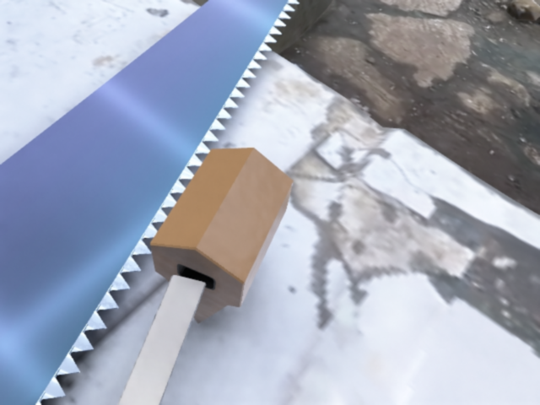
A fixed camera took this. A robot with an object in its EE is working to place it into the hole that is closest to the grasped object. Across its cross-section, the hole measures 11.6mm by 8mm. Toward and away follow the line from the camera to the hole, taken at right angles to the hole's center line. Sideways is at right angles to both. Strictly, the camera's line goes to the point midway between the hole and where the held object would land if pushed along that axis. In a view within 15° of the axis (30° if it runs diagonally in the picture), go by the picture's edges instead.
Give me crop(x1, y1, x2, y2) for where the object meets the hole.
crop(70, 225, 250, 405)
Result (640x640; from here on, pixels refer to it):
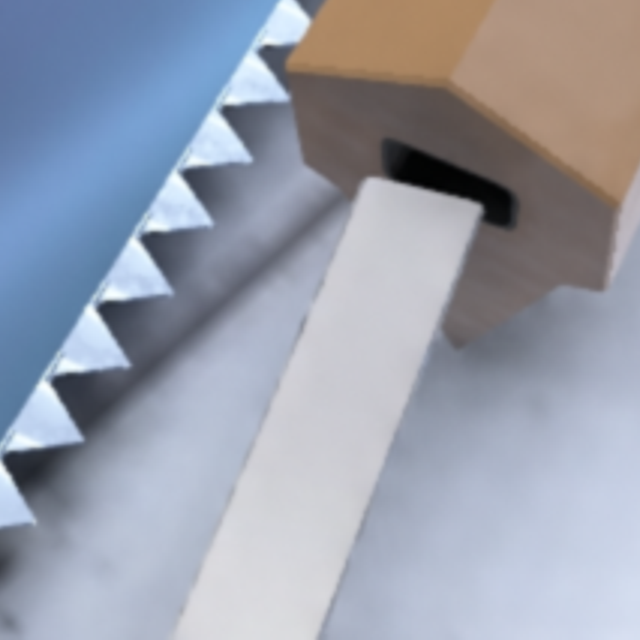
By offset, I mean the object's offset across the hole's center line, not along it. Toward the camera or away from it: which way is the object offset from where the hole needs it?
Toward
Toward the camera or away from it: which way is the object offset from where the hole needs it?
Toward
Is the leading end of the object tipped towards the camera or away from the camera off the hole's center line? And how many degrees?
towards, 1°
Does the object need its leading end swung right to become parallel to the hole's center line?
yes
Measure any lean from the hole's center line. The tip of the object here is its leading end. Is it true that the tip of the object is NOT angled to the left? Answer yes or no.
no
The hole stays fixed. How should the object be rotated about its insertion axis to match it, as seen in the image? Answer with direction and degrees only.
counterclockwise 8 degrees
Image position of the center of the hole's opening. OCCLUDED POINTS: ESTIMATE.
(449, 185)
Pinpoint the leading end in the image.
(423, 197)
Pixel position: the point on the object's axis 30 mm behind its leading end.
(271, 579)
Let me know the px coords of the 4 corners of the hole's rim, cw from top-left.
(385, 137), (512, 191), (511, 231), (390, 179)
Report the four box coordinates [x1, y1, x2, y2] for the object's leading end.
[363, 162, 486, 231]
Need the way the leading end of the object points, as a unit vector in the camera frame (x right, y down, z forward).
[0.26, -0.80, 0.54]
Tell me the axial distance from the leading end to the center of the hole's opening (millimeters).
4.5 mm
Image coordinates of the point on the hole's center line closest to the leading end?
(424, 230)
